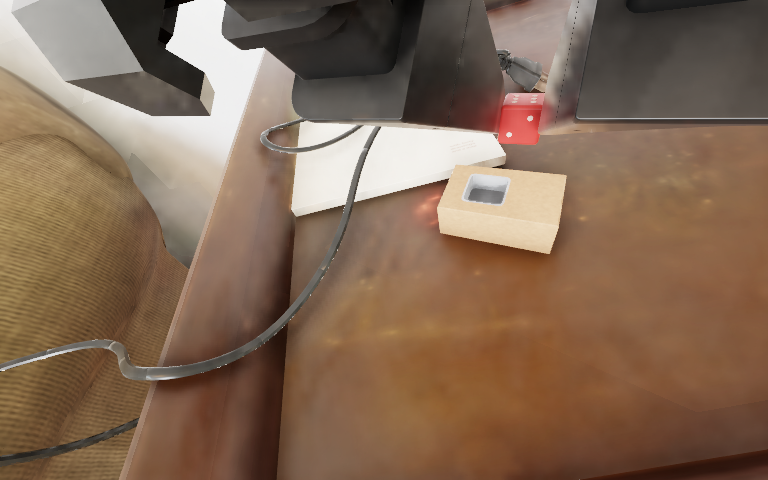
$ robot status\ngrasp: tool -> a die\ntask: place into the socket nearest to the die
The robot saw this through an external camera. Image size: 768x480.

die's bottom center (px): x=518, y=137
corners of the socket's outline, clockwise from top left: x=472, y=174, x=509, y=178, x=501, y=205, x=462, y=199
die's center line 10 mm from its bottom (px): x=522, y=110
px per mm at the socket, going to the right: 2.3
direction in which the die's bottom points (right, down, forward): [0.14, 0.74, 0.66]
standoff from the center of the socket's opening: 24.8 mm
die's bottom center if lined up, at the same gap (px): x=488, y=142
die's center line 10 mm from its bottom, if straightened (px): x=522, y=113
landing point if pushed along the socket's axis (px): x=512, y=185
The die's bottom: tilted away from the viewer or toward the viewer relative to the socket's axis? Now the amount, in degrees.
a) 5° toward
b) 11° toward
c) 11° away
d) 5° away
b
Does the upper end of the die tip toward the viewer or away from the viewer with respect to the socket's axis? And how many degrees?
11° away
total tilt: 11°
